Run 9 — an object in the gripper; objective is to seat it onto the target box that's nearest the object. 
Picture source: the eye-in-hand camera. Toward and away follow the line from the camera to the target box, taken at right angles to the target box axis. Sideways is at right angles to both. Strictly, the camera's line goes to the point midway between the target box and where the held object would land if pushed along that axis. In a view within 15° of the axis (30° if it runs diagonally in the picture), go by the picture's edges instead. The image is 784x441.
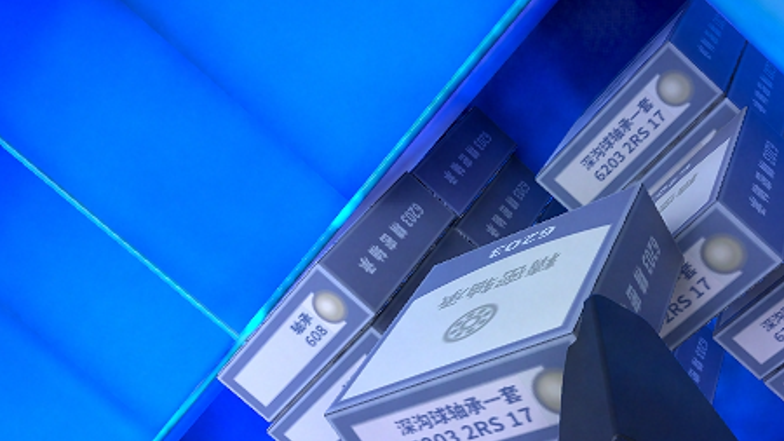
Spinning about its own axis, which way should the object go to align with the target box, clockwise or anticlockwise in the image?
It should go anticlockwise.
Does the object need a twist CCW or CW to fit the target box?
It needs a 20° twist CCW.
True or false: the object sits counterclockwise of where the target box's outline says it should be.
False.
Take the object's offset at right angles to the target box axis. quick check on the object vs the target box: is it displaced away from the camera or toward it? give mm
away from the camera, 5.3 mm
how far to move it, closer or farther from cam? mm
closer, 5.3 mm
